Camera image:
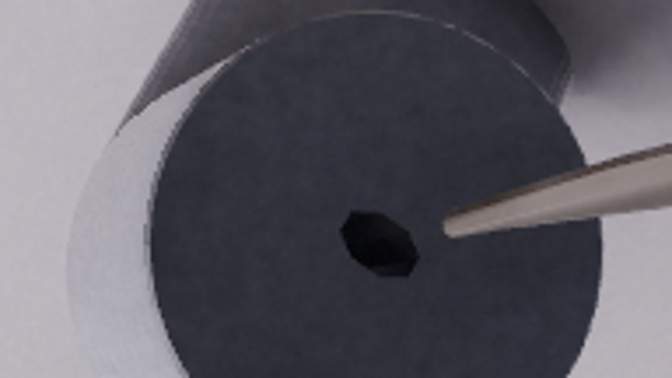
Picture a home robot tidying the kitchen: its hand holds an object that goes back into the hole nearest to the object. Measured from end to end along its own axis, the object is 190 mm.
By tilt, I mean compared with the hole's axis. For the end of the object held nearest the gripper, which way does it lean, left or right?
right
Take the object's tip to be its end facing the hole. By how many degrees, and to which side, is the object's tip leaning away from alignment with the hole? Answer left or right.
9 degrees, left
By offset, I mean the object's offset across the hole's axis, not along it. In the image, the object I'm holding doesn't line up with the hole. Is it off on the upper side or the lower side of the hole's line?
upper
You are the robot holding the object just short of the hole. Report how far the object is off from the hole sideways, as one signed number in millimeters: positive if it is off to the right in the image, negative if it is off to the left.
+3.3 mm
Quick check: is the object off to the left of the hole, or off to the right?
It's off to the right.
